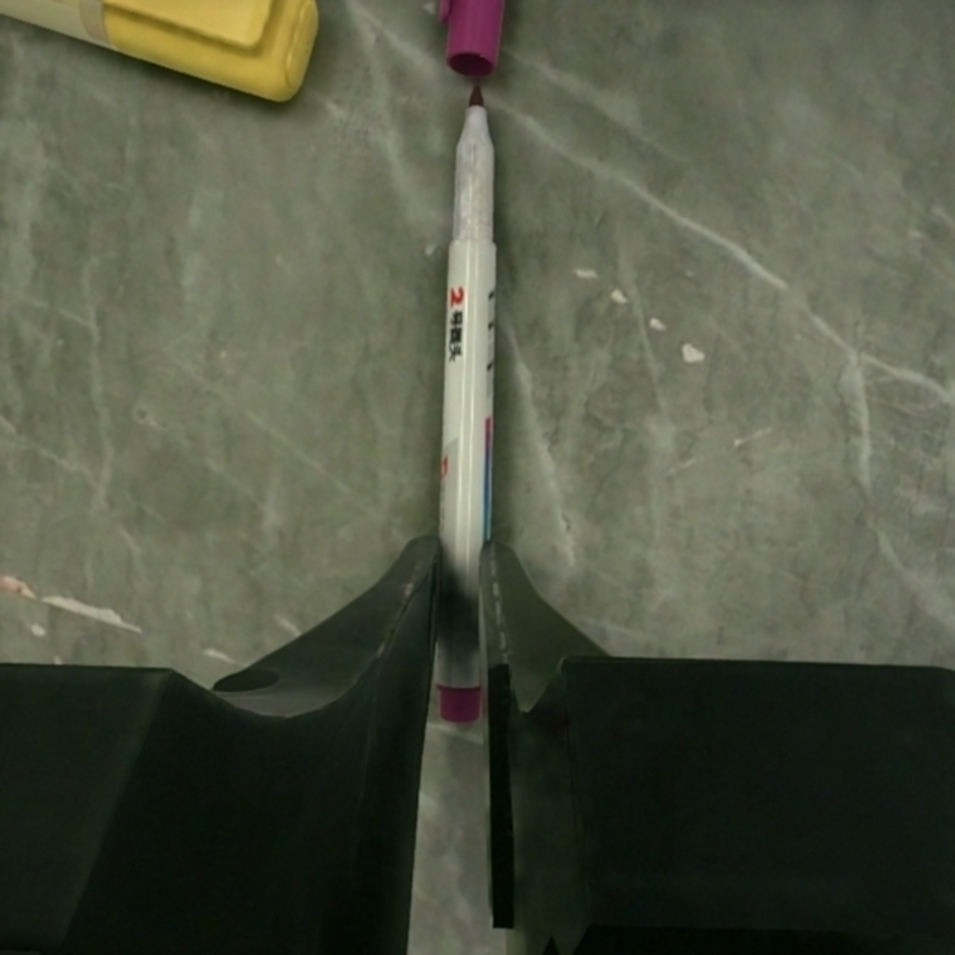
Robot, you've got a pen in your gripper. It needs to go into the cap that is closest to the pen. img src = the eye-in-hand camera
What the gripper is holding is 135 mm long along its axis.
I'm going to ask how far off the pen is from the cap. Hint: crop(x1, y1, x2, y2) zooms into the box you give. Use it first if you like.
crop(390, 30, 600, 240)
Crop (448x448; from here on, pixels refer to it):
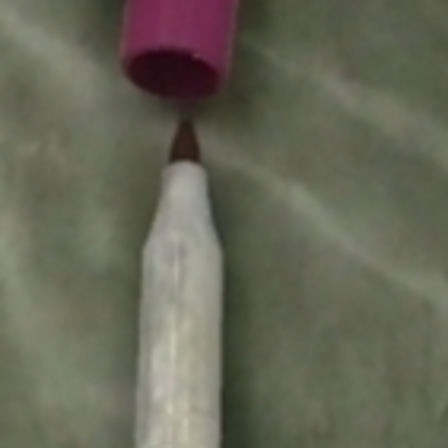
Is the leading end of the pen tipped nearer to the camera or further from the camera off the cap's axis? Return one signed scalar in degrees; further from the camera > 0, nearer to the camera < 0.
6.7
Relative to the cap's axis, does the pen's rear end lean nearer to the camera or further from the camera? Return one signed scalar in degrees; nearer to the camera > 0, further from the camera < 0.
6.7
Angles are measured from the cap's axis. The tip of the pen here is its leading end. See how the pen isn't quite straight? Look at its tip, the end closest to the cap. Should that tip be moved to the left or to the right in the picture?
Right
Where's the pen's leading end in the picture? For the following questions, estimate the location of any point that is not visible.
(186, 119)
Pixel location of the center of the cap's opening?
(173, 74)
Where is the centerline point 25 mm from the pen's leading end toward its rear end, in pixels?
(179, 362)
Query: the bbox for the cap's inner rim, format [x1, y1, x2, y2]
[127, 49, 219, 98]
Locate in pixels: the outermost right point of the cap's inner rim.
(219, 81)
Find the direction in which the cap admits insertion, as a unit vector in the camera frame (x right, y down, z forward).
[0.11, -0.99, -0.08]
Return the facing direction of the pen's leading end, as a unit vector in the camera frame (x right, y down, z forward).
[0.03, -1.00, 0.03]
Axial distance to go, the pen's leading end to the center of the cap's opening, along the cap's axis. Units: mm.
3.4 mm
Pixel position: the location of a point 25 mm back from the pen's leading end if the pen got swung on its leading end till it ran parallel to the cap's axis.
(158, 371)
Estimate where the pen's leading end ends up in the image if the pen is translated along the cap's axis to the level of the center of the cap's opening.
(189, 85)
